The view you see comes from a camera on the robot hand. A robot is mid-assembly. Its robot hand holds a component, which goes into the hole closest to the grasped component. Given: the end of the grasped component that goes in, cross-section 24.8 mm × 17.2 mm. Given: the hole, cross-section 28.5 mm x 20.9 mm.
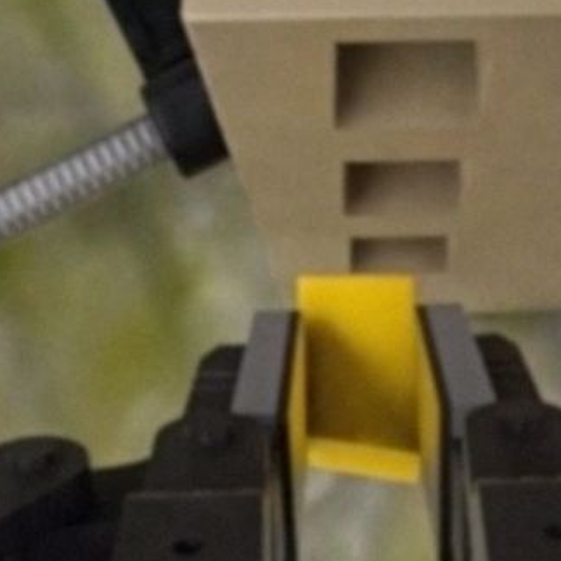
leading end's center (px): [357, 301]
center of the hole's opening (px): [403, 190]
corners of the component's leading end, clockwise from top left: [298, 275], [414, 273], [410, 324], [308, 325]
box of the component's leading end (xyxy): [298, 273, 414, 325]
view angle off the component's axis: 71 degrees
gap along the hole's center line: 20.2 mm
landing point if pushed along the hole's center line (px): [357, 179]
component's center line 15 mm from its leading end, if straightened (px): [357, 396]

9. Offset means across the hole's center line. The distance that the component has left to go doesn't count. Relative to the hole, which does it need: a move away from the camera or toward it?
away

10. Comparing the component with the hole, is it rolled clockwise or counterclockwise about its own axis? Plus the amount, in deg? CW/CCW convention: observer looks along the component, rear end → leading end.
0 degrees

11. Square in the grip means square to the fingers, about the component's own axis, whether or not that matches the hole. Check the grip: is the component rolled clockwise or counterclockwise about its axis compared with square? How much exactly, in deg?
1 degree counterclockwise

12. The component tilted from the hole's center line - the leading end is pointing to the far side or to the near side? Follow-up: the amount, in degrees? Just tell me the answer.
5 degrees to the far side

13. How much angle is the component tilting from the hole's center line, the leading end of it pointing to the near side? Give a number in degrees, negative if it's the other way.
-5
